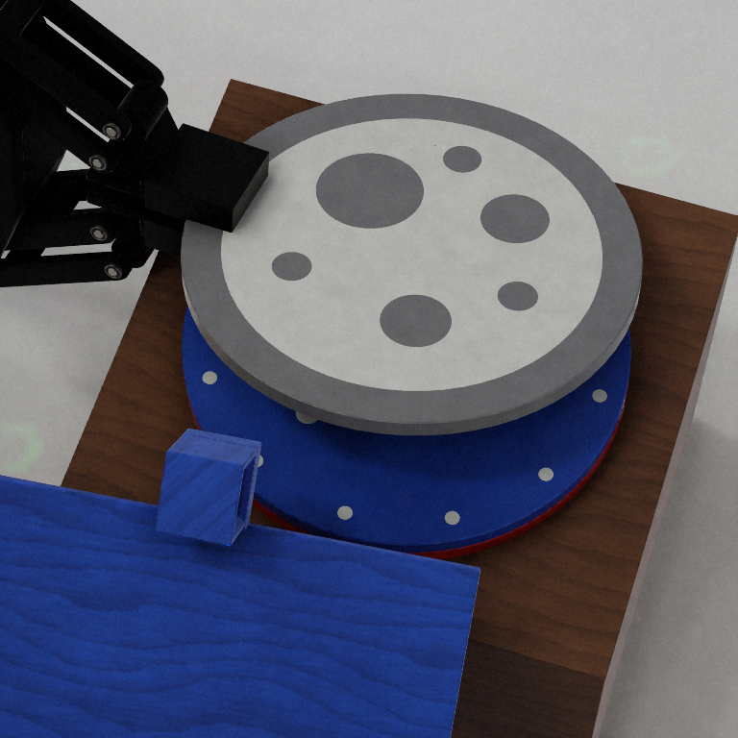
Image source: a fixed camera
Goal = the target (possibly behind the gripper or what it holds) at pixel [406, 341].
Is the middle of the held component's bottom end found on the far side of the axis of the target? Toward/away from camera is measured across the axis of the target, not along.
yes
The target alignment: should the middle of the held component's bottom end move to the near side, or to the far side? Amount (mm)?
near side, 8 mm
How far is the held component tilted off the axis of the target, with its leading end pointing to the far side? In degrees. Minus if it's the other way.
-13
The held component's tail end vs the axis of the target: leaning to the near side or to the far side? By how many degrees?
far side, 13 degrees
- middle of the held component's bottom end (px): (411,262)
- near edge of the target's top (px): (397,545)
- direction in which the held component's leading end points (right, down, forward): [-0.01, 0.67, 0.74]
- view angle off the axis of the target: 30 degrees
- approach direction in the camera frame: [-0.01, 0.48, 0.88]
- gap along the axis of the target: 18 mm
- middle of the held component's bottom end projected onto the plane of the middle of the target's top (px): (409,307)
